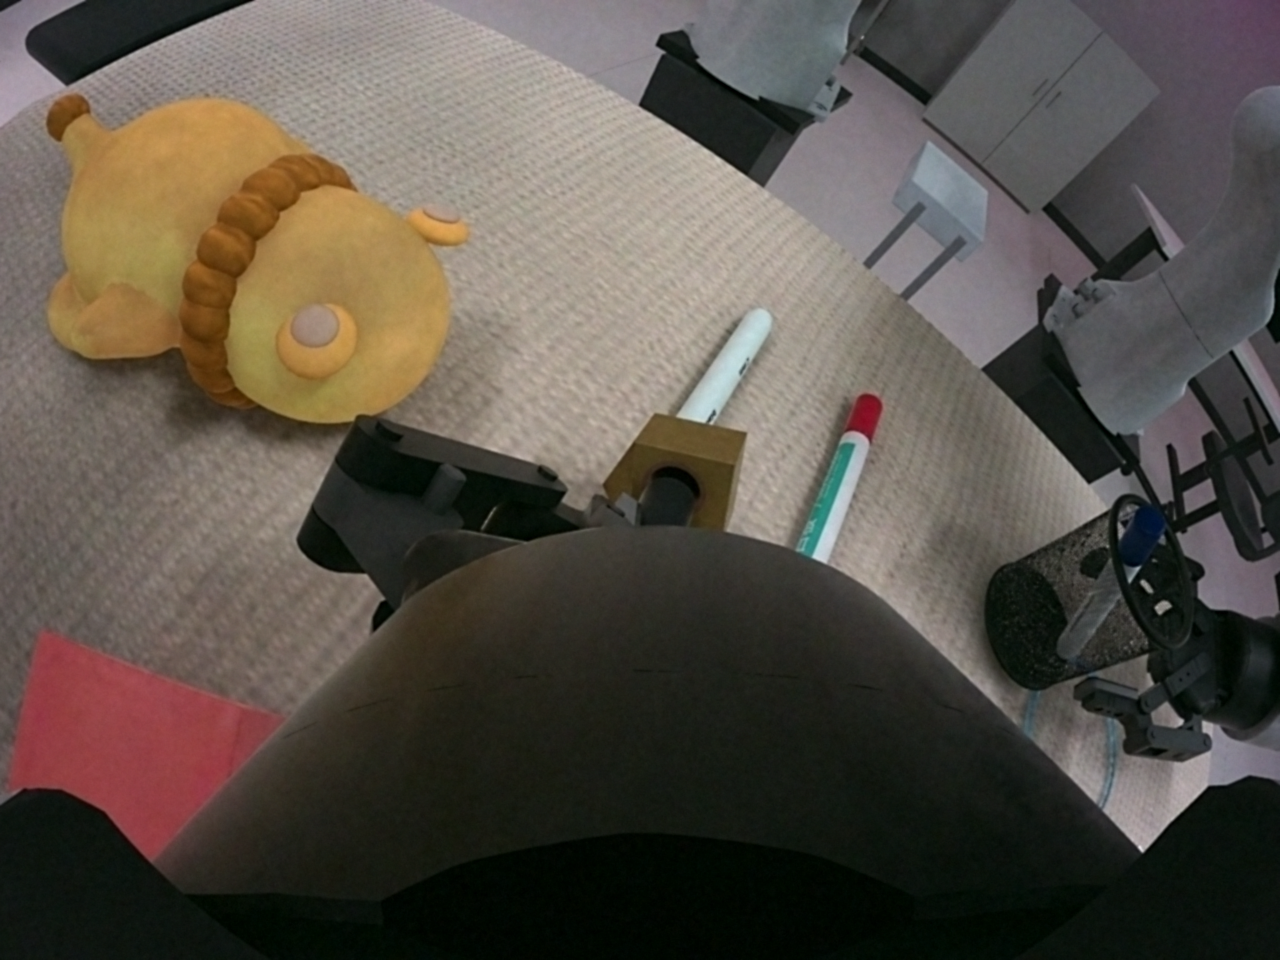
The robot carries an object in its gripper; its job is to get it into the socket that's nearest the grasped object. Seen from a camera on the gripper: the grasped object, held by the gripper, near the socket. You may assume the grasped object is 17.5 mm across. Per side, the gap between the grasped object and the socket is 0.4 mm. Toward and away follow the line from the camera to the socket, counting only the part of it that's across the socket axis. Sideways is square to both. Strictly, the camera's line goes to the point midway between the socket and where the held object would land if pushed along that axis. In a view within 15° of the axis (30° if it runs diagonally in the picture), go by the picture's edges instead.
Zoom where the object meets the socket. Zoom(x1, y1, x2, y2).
zoom(620, 420, 720, 520)
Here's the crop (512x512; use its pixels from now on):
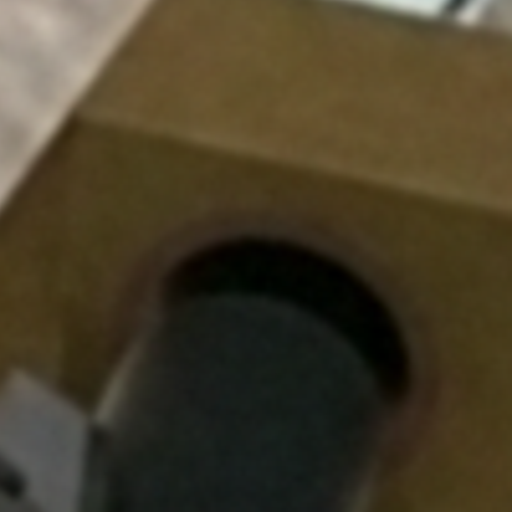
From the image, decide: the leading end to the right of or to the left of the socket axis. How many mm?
0 mm
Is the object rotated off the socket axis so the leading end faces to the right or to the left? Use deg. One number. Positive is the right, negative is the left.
-3
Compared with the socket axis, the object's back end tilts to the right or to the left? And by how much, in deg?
3° right
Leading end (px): (253, 404)
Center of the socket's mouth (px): (274, 360)
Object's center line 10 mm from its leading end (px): (218, 490)
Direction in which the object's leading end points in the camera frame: [0.26, -0.50, 0.83]
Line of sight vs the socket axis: 36°
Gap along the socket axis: 5 mm
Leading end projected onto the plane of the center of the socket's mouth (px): (274, 364)
